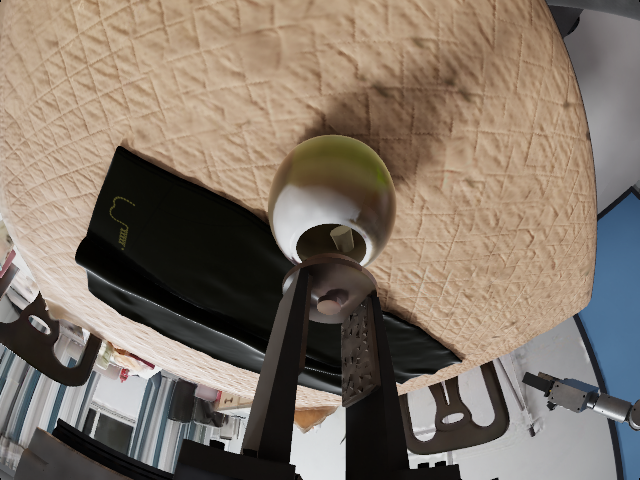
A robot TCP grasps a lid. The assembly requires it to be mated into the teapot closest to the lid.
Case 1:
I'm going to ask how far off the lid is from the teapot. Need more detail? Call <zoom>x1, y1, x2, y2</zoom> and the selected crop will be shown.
<zoom>230, 190, 380, 340</zoom>
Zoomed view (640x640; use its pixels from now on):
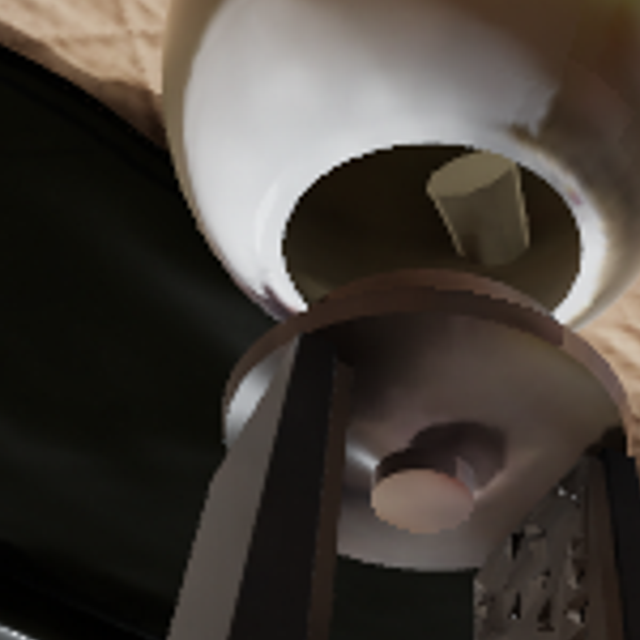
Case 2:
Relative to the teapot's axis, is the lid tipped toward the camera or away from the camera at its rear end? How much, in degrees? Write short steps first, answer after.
If it were straight, the lid would be seen about 52° from end-on
It's seen about 47° from end-on
Its rear end leans 52 - 47 = 5° toward the camera, so its leading end points away from the camera
Answer: Toward, 5°
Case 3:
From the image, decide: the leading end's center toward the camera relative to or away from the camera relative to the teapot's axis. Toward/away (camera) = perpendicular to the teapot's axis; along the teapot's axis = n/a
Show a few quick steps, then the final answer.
Leading end at (430, 382), teapot at (431, 258)
Gap along the axis ≈ 22.8 mm
Pushed straight in, it lands at (433, 243)
Its miss has a component of 14.4 px toward the camera
Scale that way ≈ 5.4 px/mm
Offset = 14.4 / 5.4 = 2.7 mm
Answer: Toward
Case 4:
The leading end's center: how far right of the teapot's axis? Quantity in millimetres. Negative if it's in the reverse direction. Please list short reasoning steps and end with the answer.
Leading end at (430, 382), teapot at (431, 258)
Gap along the axis ≈ 22.8 mm
Pushed straight in, it lands at (433, 243)
Its miss has a component of 1.5 px right
Scale that way ≈ 7.68 px/mm
Offset = 1.5 / 7.68 = 0.2 mm
Answer: 0.2
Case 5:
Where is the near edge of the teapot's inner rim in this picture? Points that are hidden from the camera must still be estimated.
(434, 141)
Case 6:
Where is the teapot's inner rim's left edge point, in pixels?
(280, 254)
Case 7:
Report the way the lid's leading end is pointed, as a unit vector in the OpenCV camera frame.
[0.07, -0.62, 0.78]
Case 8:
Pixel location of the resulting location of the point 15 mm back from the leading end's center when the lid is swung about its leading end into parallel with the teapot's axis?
(426, 491)
